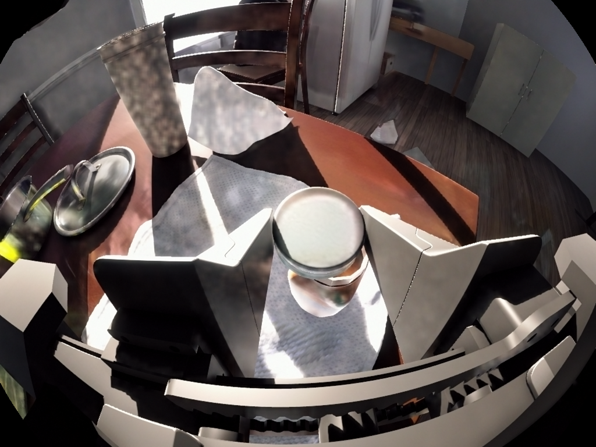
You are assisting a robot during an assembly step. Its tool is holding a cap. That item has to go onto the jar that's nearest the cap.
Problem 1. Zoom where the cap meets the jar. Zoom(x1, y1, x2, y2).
zoom(240, 160, 400, 320)
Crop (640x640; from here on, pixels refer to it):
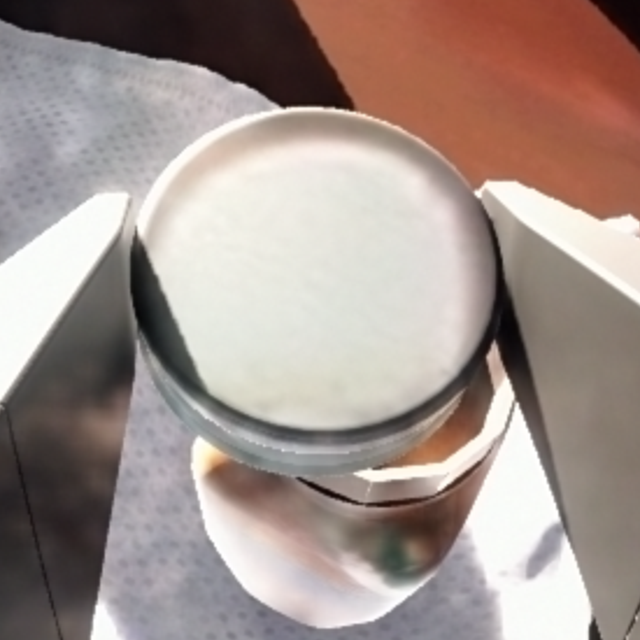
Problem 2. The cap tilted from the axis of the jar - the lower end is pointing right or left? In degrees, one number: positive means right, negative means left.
-1
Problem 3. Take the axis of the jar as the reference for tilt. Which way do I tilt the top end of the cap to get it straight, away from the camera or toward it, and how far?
Away from the camera, 5 degrees
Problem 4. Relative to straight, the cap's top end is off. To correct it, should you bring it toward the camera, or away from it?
away
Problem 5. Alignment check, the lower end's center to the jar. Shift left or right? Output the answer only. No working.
right
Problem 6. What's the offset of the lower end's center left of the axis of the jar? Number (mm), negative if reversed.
10.6
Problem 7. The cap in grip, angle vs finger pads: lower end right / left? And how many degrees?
left, 1 degree
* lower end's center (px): [311, 307]
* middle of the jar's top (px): [388, 348]
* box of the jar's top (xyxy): [249, 233, 521, 481]
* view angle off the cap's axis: 25 degrees
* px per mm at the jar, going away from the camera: 6.9
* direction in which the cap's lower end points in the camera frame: [-0.01, 0.47, 0.88]
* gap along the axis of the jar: 8.3 mm
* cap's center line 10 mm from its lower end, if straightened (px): [318, 263]
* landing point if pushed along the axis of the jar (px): [305, 339]
